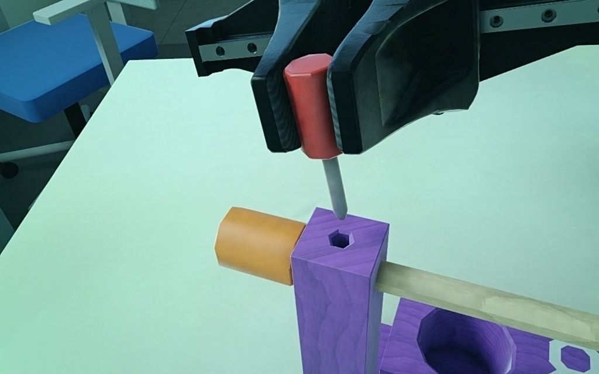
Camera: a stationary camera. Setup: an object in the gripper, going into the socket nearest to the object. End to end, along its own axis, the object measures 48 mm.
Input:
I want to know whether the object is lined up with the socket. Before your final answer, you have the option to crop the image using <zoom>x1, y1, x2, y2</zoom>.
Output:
<zoom>280, 110, 450, 280</zoom>
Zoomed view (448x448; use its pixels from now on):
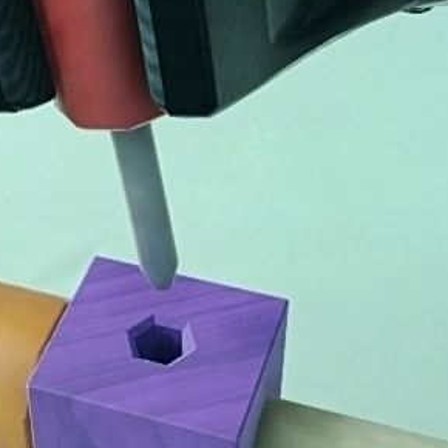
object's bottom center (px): [163, 286]
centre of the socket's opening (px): [161, 340]
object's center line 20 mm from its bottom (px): [131, 134]
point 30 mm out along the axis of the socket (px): [160, 130]

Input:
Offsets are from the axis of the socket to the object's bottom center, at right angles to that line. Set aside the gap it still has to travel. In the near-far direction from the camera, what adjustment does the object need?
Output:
Move it nearer the camera.

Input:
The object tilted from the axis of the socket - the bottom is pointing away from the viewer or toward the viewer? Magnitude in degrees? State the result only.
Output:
toward, 7 degrees

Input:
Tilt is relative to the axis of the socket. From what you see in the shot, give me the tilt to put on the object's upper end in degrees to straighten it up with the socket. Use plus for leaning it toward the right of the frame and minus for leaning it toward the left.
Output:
9°

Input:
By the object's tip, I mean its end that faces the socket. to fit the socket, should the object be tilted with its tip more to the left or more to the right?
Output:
left
